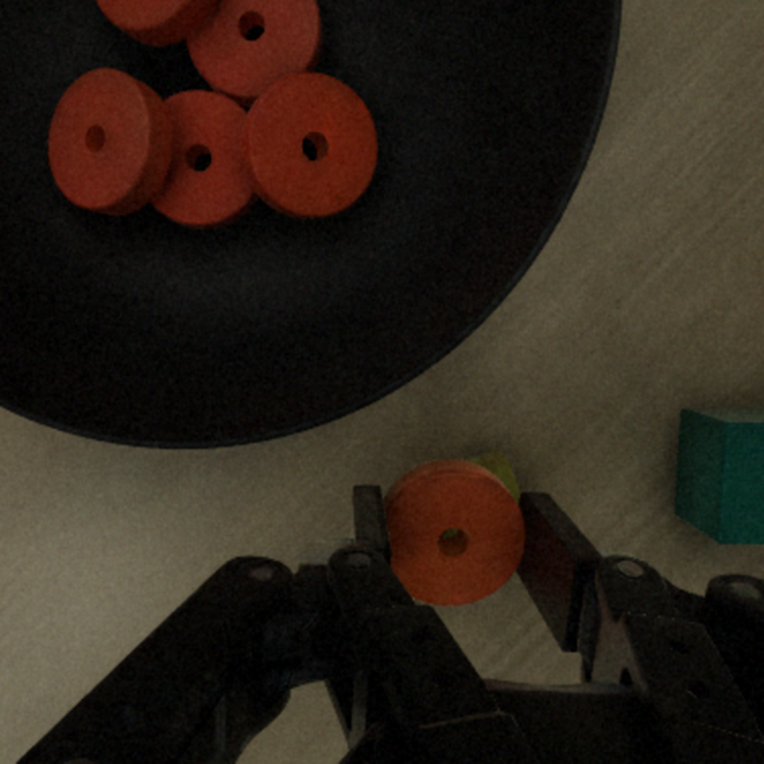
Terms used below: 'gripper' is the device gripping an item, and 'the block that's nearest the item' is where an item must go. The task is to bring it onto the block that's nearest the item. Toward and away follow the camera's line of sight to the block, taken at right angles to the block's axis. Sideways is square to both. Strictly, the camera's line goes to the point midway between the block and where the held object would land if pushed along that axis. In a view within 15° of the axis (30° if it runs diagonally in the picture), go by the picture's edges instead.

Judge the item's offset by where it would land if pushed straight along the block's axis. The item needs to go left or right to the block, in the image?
Right
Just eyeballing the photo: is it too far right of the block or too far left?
It's too far left.
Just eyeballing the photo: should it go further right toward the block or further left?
It should go further right.
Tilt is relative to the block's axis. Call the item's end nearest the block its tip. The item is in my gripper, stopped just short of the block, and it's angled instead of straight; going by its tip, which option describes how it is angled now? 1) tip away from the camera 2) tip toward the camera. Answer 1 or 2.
2
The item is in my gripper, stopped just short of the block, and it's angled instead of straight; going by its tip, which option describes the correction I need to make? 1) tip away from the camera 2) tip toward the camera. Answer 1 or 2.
1
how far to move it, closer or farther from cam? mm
farther, 9.8 mm
